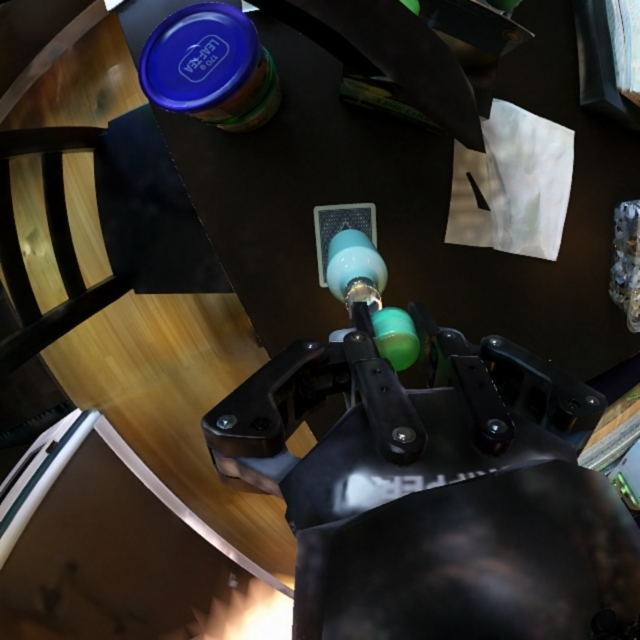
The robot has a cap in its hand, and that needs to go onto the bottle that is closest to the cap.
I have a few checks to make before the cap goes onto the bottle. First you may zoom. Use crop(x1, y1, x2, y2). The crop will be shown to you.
crop(320, 270, 420, 370)
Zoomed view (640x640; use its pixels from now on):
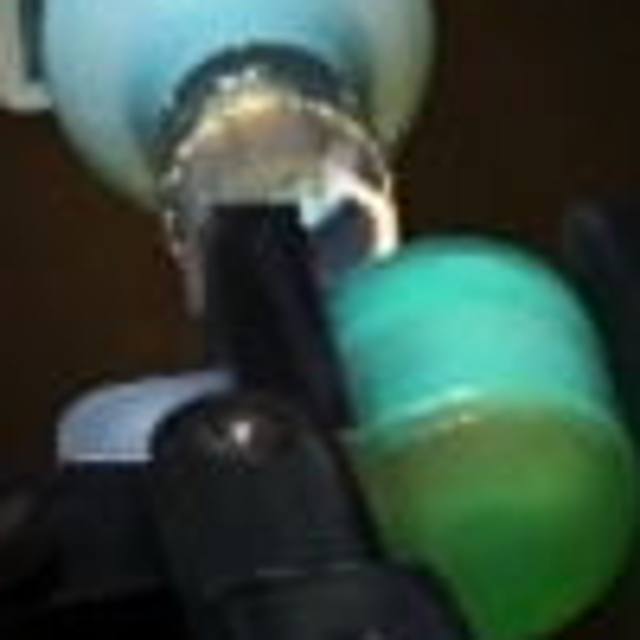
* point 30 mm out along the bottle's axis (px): [324, 407]
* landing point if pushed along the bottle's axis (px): [394, 244]
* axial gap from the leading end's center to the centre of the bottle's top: 27.3 mm
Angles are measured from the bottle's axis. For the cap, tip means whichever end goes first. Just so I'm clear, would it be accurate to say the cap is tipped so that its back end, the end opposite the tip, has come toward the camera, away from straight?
No
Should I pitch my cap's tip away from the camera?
Yes.
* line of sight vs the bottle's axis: 23 degrees
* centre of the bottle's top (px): [289, 258]
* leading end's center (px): [440, 375]
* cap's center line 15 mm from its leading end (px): [471, 488]
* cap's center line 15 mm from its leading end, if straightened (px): [471, 465]
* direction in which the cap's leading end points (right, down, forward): [0.02, -0.53, 0.85]
